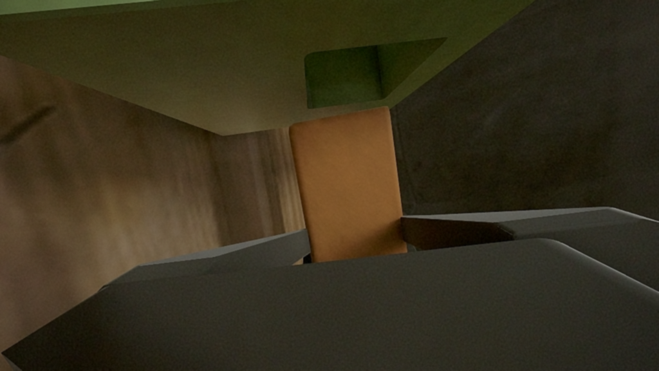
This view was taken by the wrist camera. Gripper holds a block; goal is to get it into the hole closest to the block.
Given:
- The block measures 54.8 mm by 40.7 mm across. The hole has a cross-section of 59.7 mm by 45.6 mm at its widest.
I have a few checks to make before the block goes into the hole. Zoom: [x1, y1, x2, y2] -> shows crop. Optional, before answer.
[230, 0, 560, 330]
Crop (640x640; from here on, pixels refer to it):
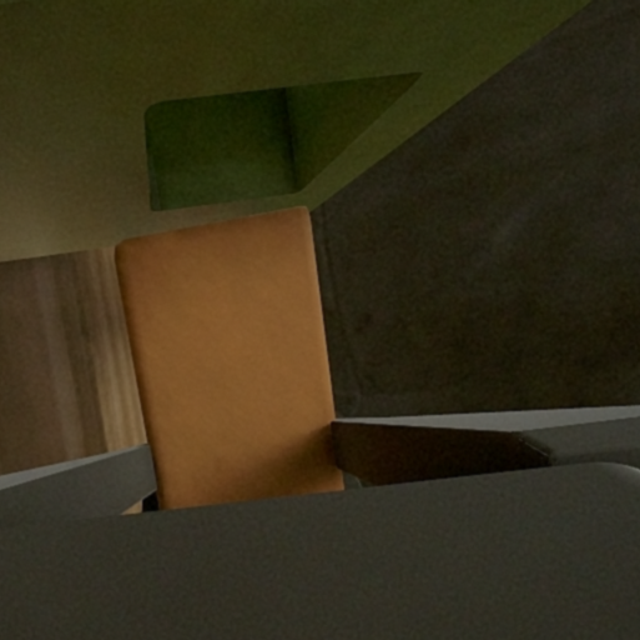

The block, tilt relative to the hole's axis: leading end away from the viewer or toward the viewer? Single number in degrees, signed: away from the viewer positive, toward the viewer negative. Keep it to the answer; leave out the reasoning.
-1
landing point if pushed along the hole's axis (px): (205, 187)

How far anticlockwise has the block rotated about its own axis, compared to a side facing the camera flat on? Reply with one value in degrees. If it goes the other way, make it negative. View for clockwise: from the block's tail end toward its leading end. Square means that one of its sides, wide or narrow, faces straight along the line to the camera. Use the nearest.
1

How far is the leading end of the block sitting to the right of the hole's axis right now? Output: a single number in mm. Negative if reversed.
-11

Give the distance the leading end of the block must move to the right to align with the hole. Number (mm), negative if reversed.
11
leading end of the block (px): (212, 241)
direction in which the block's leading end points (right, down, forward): [-0.16, -0.98, -0.12]
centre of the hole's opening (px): (247, 163)
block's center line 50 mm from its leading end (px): (240, 424)

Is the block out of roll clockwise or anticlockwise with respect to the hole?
anticlockwise

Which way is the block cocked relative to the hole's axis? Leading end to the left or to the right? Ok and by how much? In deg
0°

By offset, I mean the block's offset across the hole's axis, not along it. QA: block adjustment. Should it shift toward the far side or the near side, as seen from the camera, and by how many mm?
Near side, 12 mm
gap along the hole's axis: 14 mm
